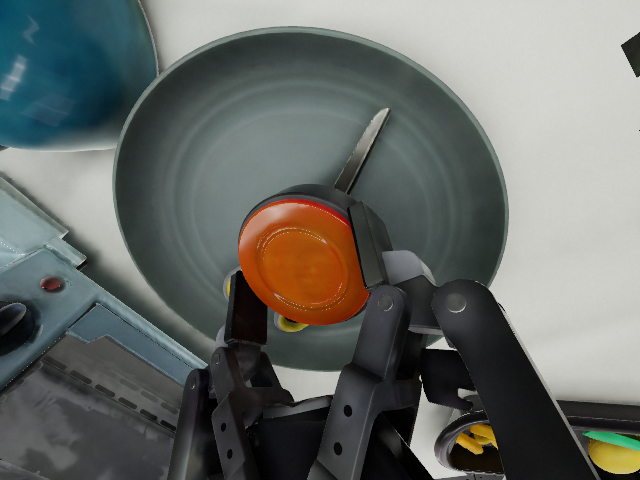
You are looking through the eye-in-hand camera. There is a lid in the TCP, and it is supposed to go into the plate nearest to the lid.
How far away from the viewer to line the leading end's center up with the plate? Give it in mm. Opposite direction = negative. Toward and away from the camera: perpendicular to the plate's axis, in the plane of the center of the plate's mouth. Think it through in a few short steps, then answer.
Leading end at (315, 249), plate at (299, 263)
Gap along the axis ≈ 19.2 mm
Pushed straight in, it lands at (319, 232)
Its miss has a component of 35.3 px toward the viewer
Scale that way ≈ 1.27 px/mm
Offset = 35.3 / 1.27 = 27.8 mm
Final answer: 27.8
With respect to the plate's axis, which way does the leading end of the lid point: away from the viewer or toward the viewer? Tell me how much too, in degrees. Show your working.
Leading end at (315, 249)
20 mm back along its center line: (303, 266)
If it were straight, that would be at (311, 272)
The difference has a component of 2.4 px toward the viewer
At about 1.59 px/mm, that's 2.4 / 1.59 = 1.5 mm
Its back end leans asin(1.5 / 20) = 4° that way, so its leading end points away from the viewer
Final answer: Away, 4 deg
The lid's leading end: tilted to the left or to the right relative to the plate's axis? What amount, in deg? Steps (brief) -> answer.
Leading end at (315, 249)
20 mm back along its center line: (303, 266)
If it were straight, that would be at (311, 272)
The difference has a component of 9.1 px to the left
At about 2.05 px/mm, that's 9.1 / 2.05 = 4.4 mm
Its back end leans asin(4.4 / 20) = 13° that way, so its leading end points to the right
Final answer: Right, 13 deg
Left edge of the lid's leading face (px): (256, 227)
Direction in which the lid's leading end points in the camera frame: [0.30, -0.40, 0.87]
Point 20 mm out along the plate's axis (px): (294, 283)
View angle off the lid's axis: 32 deg
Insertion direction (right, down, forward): [0.10, -0.53, 0.84]
